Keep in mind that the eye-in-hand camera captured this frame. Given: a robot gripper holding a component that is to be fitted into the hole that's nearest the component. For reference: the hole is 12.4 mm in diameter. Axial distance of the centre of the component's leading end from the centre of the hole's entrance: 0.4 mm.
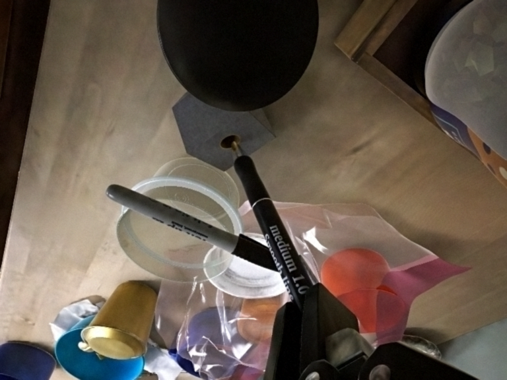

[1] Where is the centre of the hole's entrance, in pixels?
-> (230, 141)
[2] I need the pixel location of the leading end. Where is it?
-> (233, 142)
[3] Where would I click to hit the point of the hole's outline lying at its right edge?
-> (239, 138)
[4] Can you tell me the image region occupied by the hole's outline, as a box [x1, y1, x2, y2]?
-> [220, 135, 239, 148]
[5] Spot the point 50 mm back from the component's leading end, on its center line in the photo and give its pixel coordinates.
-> (260, 202)
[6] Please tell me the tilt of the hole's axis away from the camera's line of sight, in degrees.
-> 56°
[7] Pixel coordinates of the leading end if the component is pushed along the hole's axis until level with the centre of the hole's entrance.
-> (233, 142)
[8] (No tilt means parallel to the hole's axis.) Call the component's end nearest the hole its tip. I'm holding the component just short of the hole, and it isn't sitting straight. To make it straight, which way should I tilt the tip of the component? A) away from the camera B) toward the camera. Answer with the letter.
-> B
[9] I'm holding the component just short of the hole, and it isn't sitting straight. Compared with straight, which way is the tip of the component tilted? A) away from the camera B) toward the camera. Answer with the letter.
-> A
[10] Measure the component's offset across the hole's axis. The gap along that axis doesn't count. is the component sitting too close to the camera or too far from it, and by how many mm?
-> too far from the camera, 1.8 mm
